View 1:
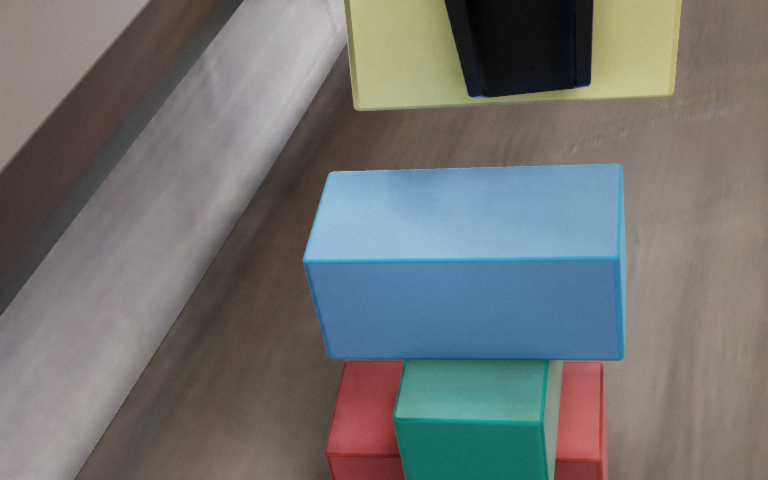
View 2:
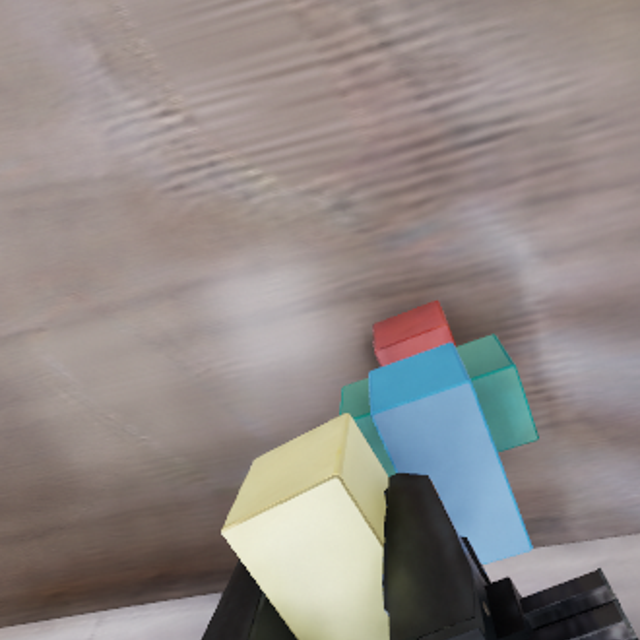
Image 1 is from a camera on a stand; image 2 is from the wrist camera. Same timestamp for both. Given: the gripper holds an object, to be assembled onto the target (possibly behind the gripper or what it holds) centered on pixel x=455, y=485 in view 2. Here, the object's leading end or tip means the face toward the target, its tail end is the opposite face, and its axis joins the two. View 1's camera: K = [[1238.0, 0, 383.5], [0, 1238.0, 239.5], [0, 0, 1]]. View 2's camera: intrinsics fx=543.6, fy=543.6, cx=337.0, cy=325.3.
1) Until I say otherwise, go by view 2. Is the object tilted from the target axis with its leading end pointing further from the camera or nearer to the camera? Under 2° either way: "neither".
further
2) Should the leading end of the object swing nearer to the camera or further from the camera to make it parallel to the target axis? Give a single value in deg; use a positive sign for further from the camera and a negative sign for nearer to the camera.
-5
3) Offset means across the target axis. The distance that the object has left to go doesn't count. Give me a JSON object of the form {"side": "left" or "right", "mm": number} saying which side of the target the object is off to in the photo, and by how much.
{"side": "left", "mm": 26.7}
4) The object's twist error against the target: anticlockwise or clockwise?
The twist error is anticlockwise.
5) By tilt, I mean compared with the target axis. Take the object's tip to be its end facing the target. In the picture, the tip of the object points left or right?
right
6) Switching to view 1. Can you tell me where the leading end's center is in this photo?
[508, 66]
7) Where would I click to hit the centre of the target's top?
[464, 210]
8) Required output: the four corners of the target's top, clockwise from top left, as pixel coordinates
[327, 169], [624, 161], [622, 259], [298, 262]
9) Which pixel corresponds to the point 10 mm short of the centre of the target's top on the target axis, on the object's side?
[458, 170]
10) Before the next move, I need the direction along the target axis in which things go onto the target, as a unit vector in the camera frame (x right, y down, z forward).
[0.15, 0.75, 0.64]
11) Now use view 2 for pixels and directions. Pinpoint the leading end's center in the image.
[360, 530]
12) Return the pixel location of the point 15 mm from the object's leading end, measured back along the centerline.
[357, 571]
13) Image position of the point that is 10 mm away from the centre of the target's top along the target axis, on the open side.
[461, 509]
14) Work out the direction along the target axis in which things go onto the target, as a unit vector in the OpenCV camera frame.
[0.05, -0.34, 0.94]
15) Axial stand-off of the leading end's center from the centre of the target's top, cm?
1.62 cm
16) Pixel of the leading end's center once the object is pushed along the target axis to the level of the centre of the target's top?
[360, 490]
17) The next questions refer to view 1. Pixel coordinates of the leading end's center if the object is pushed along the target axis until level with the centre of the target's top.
[515, 131]
